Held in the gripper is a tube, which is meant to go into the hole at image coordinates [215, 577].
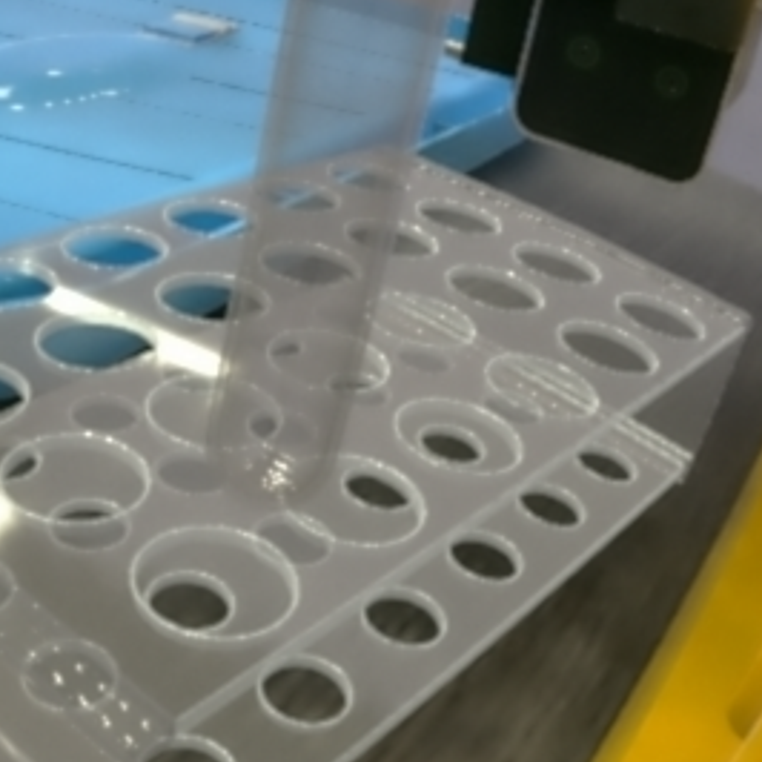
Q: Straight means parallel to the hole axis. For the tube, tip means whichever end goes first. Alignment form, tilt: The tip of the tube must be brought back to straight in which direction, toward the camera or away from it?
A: The tip must be brought back 5.3° away from the camera.
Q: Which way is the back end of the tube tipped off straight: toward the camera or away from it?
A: The back end is tipped away from the camera.
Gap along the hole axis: 2.2 mm
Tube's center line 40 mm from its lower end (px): (357, 56)
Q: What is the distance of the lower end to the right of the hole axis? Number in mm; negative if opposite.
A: 2.7
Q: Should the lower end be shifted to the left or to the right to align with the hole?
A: Left
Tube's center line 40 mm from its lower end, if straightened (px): (331, 59)
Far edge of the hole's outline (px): (224, 528)
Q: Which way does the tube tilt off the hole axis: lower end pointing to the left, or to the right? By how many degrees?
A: Left, 2.7°
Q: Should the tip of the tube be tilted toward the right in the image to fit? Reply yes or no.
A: yes
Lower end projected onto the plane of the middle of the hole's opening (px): (256, 519)
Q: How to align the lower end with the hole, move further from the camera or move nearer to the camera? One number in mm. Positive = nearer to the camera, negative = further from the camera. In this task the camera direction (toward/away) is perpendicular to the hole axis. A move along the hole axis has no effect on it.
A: 8.9
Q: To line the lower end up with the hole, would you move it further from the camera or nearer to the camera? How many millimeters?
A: Nearer, 8.9 mm
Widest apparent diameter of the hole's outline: 160 px
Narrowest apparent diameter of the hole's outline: 106 px
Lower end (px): (259, 500)
